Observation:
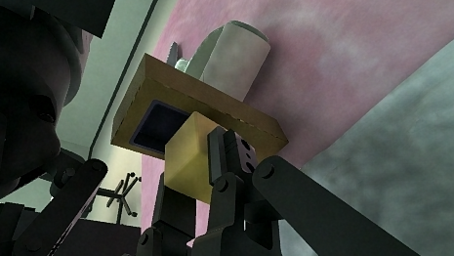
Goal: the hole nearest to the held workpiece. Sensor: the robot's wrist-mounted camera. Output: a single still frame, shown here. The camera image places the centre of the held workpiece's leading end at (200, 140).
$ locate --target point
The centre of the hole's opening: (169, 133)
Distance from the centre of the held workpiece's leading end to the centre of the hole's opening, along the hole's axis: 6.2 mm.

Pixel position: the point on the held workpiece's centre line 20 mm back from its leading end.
(202, 163)
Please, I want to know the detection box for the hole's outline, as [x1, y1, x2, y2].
[132, 102, 206, 157]
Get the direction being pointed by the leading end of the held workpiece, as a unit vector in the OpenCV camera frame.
[-0.05, -0.69, 0.72]
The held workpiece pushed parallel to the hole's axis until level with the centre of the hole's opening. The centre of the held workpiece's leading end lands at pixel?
(199, 133)
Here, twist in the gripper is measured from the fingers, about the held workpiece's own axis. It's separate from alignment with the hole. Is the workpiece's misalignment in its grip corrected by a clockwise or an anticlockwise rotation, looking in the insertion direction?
Clockwise
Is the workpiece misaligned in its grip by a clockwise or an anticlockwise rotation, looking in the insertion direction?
Anticlockwise
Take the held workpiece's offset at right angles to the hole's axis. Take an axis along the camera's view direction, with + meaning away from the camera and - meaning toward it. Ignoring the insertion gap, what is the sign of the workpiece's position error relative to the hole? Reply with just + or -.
+
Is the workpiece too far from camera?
Yes
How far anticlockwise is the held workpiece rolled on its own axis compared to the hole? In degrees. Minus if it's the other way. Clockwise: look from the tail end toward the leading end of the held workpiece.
-4
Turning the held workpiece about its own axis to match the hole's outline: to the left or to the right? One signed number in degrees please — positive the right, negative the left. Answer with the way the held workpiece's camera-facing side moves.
-4
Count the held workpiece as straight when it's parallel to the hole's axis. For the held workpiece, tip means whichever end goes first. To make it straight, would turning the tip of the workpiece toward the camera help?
Yes
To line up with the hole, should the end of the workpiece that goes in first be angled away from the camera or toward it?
toward
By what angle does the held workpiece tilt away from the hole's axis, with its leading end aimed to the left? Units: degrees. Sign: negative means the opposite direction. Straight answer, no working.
-5
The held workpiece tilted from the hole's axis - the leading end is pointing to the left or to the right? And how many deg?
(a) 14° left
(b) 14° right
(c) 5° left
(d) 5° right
d
